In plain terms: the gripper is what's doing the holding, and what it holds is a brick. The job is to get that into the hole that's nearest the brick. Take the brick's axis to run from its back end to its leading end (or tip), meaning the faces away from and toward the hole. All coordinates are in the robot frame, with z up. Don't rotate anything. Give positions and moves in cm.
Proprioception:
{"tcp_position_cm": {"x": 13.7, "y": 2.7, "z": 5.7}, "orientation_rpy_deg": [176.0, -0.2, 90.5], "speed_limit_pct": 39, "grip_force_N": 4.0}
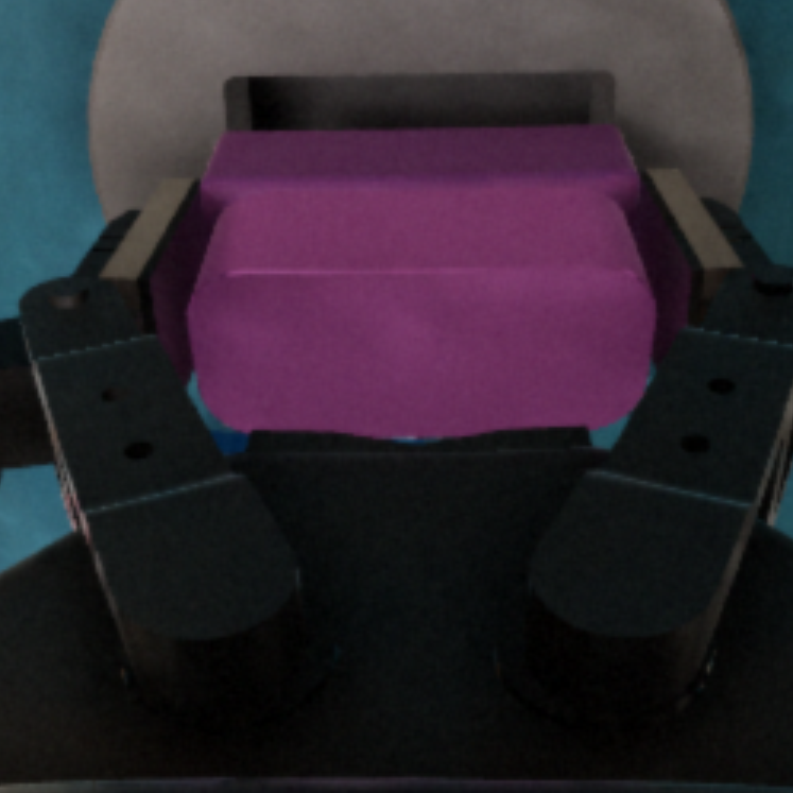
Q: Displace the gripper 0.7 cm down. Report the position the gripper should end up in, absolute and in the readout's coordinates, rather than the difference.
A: {"x": 13.7, "y": 2.7, "z": 5.0}
